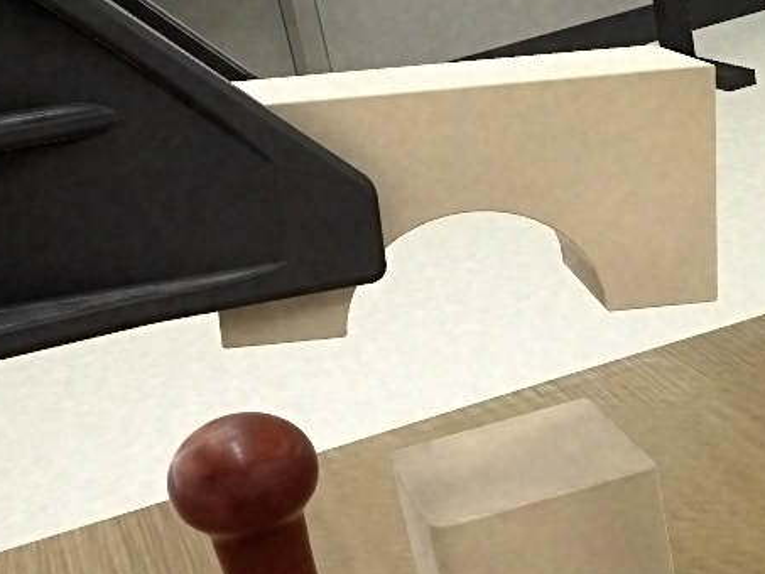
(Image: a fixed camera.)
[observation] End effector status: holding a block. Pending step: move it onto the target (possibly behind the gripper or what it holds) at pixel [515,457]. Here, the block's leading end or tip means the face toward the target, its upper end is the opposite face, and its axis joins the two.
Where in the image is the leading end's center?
(457, 298)

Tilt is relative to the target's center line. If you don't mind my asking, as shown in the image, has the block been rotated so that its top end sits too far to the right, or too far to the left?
Its top end sits 8° too far to the right.

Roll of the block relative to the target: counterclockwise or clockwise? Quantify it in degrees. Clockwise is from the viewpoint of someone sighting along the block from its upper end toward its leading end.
Clockwise, 6°

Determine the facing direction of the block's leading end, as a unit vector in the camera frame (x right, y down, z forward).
[0.08, 0.94, 0.33]

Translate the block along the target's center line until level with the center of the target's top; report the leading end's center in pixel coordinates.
(490, 453)

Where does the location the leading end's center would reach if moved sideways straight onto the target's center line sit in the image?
(482, 300)

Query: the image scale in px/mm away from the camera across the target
3.0

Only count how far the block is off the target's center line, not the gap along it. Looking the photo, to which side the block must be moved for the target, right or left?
Right

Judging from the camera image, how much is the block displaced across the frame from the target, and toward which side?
3.2 mm toward the left

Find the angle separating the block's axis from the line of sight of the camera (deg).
76°

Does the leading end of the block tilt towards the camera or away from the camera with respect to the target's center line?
Towards

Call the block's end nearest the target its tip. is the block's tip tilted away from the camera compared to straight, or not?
no

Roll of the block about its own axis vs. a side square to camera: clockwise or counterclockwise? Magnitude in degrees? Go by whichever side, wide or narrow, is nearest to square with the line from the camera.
Counterclockwise, 6°

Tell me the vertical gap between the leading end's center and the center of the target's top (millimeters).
22.8 mm

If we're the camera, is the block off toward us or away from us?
away from us
